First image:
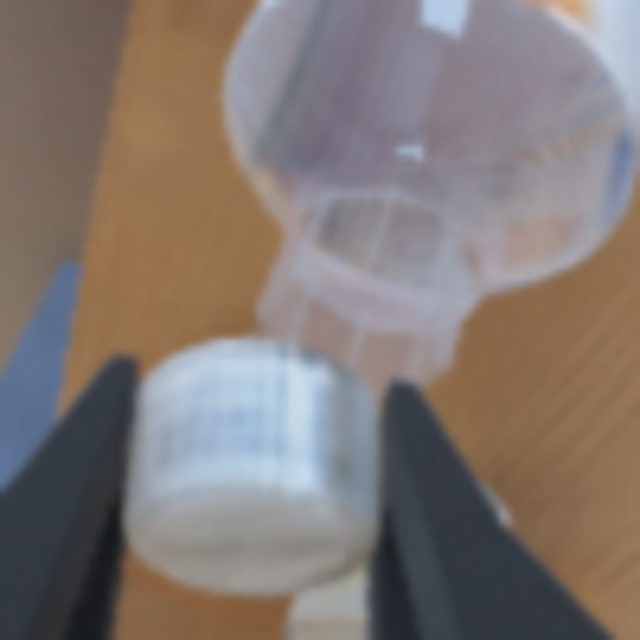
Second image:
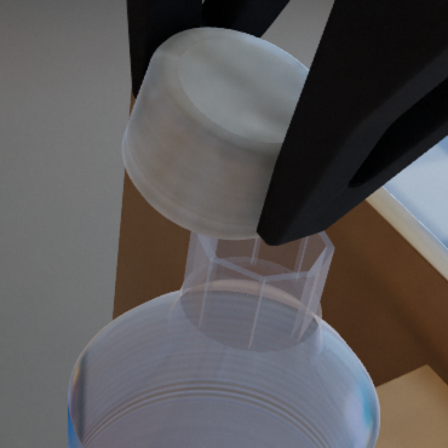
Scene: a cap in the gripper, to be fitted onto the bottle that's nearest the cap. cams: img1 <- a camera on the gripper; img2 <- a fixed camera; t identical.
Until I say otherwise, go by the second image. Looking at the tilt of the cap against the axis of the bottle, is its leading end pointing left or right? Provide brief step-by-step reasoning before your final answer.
Leading end at x=212, y=176
10 mm back along its center line: x=231, y=133
If it were straight, that would be at x=220, y=123
The difference has a component of 12.6 px right
At about 6.65 px/mm, that's 12.6 / 6.65 = 1.9 mm
Its back end leans asin(1.9 / 10) = 11° that way, so its leading end points left
Answer: Left

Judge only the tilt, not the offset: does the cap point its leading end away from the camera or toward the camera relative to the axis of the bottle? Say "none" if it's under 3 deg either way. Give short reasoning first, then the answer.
If it were straight, the cap would be seen about 56° from end-on
It's seen about 47° from end-on
Its back end leans 56 - 47 = 9° toward the camera, so its leading end points away from the camera
Answer: Away

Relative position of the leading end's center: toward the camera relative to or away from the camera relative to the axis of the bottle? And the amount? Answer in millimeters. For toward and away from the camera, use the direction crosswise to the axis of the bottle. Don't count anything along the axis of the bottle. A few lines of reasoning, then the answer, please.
The second image: leading end at x=212, y=176, bottle at x=264, y=236
The first image: leading end at x=256, y=403, bottle at x=351, y=342
Let g be the gap along the axis, d the offset away from the second image's camera, and s the offset to the right in the second image
s ≈ -10.2 mm
In the second image it looks 7.6 mm out along the axis: 0.8 g + 0.6 d + 0.03 s = 7.6
In the first image it looks 10.4 mm out along the axis: 0.79 g - 0.43 d - 0.44 s = 10.4
Solving: g = 8.5 mm, d = 1.9 mm
Answer: Away, 1.9 mm

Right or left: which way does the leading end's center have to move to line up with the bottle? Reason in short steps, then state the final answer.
Leading end at x=212, y=176, bottle at x=264, y=236
Gap along the axis ≈ 8.5 mm
Pushed straight on, it lands at x=205, y=218
Its miss has a component of 61.7 px left
Scale that way ≈ 6.05 px/mm
Offset = 61.7 / 6.05 = 10.2 mm
Answer: Right
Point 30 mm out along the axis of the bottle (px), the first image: x=281, y=555
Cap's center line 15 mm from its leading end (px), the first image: x=252, y=513
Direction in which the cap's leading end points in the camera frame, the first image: [-0.01, -0.82, 0.57]
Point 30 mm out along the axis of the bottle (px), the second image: x=298, y=77
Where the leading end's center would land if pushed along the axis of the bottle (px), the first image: x=276, y=349

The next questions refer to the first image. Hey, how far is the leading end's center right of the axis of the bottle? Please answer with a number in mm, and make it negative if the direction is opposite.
-8.2

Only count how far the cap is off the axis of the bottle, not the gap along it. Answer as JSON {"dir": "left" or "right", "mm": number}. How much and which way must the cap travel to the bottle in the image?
{"dir": "right", "mm": 8.2}

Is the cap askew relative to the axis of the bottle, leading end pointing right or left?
Left

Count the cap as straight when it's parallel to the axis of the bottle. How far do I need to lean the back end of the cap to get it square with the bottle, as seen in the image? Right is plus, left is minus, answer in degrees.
-15°
